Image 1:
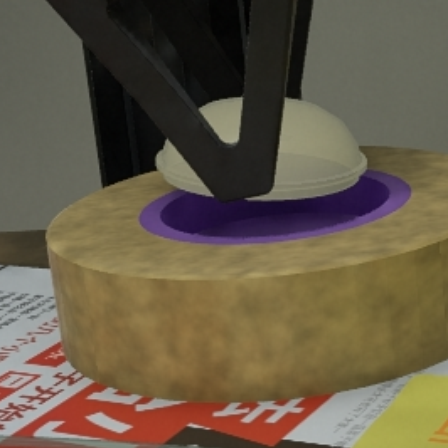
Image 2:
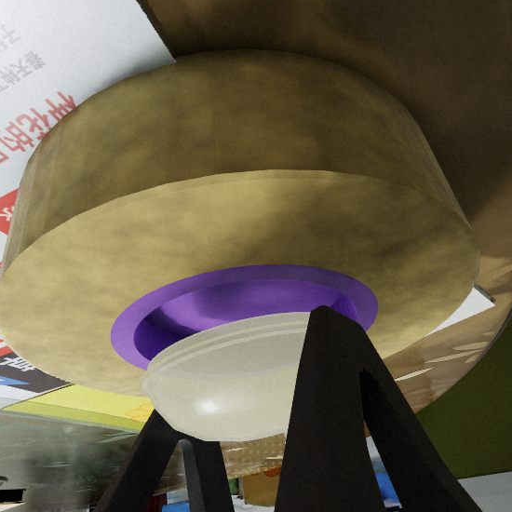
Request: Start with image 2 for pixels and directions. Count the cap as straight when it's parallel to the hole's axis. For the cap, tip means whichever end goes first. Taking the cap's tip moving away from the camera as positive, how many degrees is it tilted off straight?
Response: -4.2°
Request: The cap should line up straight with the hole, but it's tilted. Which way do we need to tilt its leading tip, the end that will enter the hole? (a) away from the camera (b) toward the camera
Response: a
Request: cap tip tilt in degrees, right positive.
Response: -5.1
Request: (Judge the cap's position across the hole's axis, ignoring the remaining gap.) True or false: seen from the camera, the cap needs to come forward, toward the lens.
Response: False
